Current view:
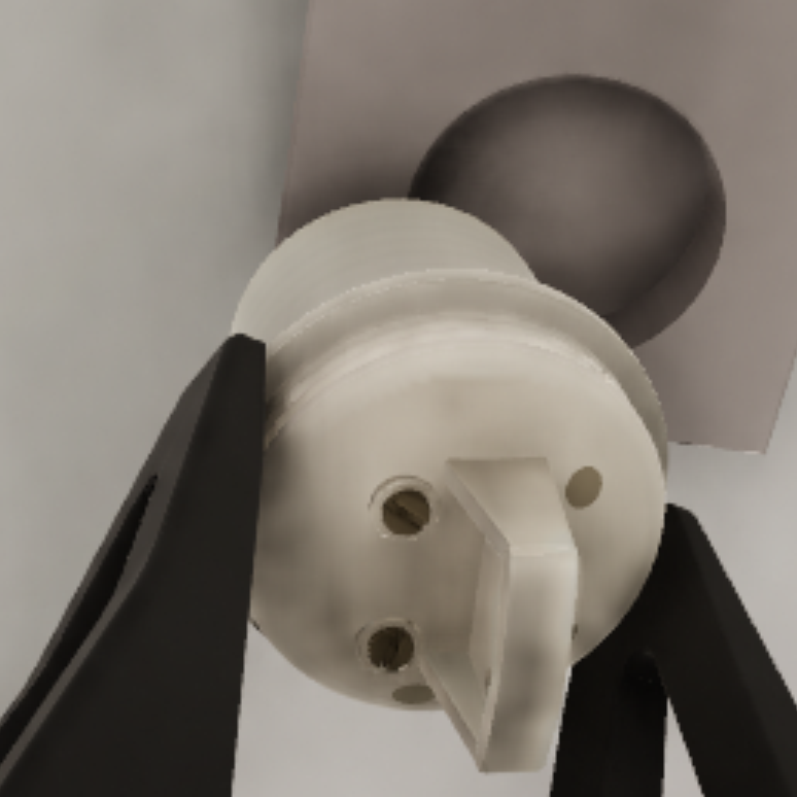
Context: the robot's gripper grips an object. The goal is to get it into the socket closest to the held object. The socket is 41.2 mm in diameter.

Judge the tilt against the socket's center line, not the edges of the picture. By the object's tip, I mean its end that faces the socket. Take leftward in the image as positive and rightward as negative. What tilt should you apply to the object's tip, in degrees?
-9°

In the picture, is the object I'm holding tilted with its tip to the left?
Yes

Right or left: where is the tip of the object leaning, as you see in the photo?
left

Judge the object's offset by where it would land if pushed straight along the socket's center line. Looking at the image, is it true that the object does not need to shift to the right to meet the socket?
No

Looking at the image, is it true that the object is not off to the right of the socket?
Yes

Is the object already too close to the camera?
No
